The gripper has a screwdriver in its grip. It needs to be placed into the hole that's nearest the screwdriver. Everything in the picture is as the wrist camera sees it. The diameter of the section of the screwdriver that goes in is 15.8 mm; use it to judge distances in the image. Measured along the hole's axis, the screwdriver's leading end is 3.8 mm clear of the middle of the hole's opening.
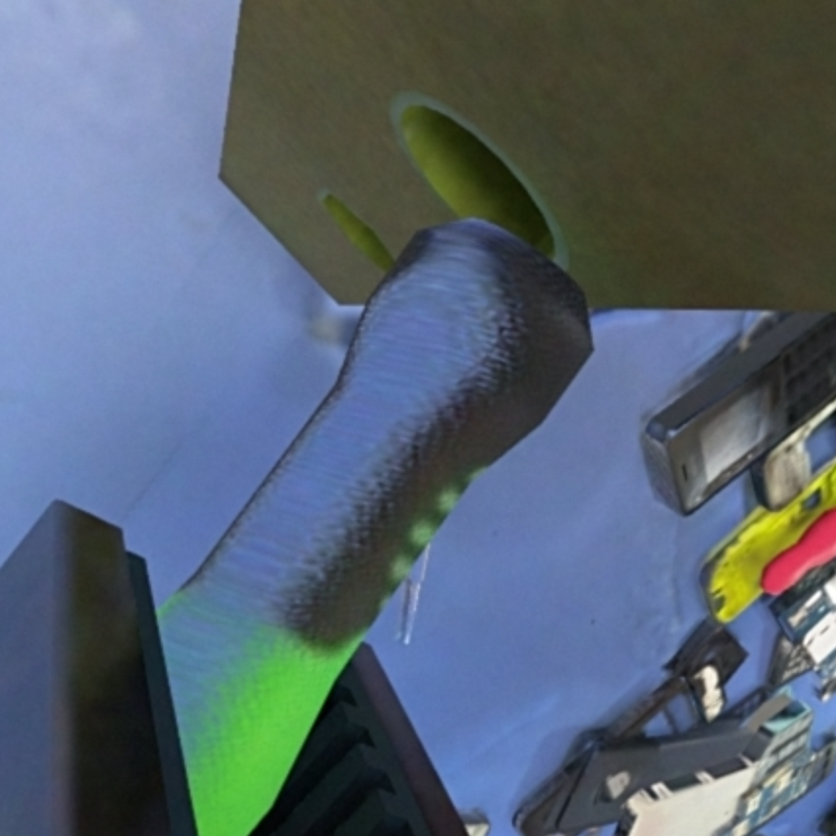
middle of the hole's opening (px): (475, 189)
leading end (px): (524, 261)
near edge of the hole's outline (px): (499, 157)
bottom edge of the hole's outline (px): (549, 264)
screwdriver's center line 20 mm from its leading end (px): (370, 478)
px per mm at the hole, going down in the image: 11.9
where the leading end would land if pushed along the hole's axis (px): (559, 227)
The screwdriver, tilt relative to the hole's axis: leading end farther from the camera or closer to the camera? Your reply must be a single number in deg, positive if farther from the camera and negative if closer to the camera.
-4
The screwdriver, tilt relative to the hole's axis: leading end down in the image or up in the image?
up
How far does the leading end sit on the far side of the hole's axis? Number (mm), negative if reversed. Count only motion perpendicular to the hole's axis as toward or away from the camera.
-7.7
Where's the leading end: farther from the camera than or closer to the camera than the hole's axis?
closer
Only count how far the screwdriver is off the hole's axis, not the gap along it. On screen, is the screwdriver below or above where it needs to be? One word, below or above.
below
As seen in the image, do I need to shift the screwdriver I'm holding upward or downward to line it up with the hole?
upward
